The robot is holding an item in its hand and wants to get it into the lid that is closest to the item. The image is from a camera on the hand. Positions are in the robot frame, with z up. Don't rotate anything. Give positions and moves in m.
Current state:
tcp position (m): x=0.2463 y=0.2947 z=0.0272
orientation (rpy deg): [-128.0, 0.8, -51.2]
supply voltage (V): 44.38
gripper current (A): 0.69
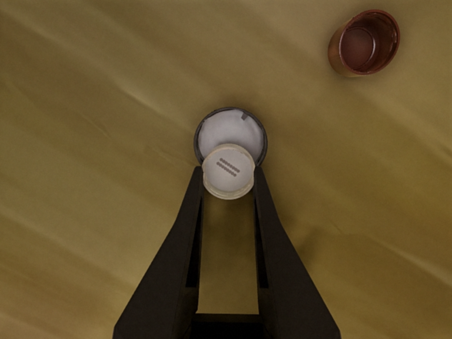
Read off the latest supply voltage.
44.38 V
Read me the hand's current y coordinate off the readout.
0.2947 m
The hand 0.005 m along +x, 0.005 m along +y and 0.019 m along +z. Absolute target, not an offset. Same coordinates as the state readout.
x=0.2513 y=0.2997 z=0.0462
